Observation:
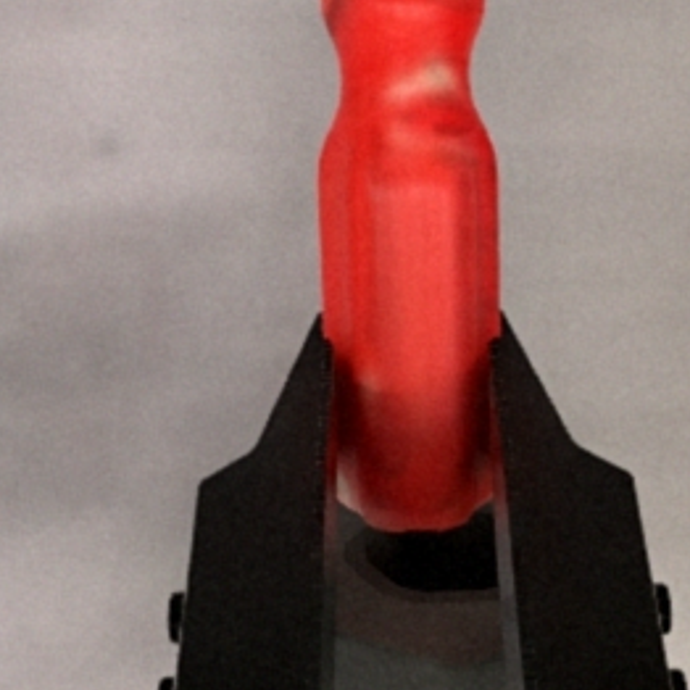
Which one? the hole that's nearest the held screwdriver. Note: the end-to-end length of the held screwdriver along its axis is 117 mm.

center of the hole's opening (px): [450, 549]
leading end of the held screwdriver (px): [416, 510]
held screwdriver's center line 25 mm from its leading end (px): [411, 318]
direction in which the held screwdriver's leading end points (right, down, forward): [0.03, 0.96, 0.27]
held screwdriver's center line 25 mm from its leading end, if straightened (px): [410, 318]
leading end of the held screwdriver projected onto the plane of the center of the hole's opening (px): [418, 571]
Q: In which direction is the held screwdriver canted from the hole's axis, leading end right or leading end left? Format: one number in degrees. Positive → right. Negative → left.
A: 0
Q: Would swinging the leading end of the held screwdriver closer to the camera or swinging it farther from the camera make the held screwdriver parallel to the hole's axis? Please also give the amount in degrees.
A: 0 degrees
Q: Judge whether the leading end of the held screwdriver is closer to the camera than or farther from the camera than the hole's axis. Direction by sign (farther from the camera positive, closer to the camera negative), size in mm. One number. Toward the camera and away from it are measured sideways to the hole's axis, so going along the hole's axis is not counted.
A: -6
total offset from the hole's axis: 7 mm
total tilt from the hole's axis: 0 degrees
